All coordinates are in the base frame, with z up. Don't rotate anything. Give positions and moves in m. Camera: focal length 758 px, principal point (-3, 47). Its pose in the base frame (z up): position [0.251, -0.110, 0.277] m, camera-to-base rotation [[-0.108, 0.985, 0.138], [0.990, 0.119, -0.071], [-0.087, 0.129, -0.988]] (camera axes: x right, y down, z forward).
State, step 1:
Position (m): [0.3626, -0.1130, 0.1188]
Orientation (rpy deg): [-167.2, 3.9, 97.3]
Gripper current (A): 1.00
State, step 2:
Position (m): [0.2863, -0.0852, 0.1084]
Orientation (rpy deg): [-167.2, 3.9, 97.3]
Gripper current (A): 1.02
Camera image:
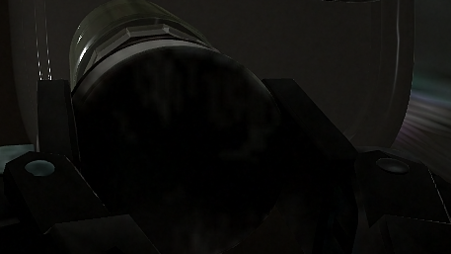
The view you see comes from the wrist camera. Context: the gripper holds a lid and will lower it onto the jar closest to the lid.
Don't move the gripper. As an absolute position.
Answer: [0.2863, -0.0852, 0.1084]

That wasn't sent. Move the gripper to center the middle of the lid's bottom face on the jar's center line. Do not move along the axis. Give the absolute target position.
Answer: [0.2837, -0.0839, 0.1084]
